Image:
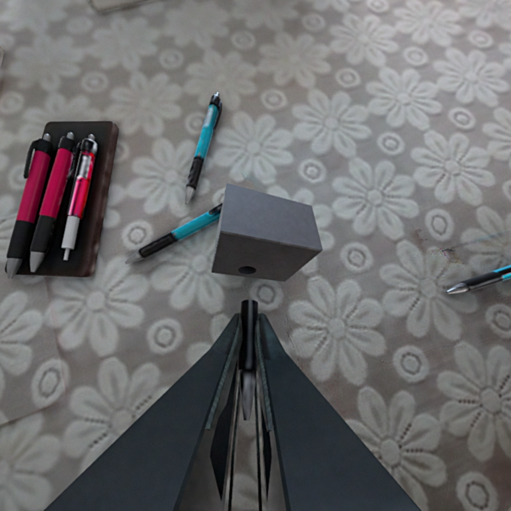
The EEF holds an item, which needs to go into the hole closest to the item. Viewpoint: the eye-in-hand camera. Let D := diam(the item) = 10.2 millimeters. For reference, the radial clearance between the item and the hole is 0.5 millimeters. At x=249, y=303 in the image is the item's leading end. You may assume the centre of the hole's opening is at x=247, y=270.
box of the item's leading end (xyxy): [240, 299, 258, 306]
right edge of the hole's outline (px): x=256, y=270
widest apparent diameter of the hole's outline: 18 px
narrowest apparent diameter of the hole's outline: 8 px
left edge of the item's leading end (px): x=240, y=303
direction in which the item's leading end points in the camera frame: [0.00, -0.76, 0.64]
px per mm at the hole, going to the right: 1.6
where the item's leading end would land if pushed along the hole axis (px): x=249, y=274
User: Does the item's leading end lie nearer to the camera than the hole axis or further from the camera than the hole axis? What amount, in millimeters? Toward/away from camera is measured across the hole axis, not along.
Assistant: further, 5.5 mm
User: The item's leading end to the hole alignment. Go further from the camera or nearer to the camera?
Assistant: nearer
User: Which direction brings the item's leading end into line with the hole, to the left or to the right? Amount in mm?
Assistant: left, 1.7 mm
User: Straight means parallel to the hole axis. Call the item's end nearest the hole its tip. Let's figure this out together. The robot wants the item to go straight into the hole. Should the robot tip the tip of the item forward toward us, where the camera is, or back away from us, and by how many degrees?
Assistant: Forward toward us, 8.9 degrees.
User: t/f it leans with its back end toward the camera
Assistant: true
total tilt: 8.9°
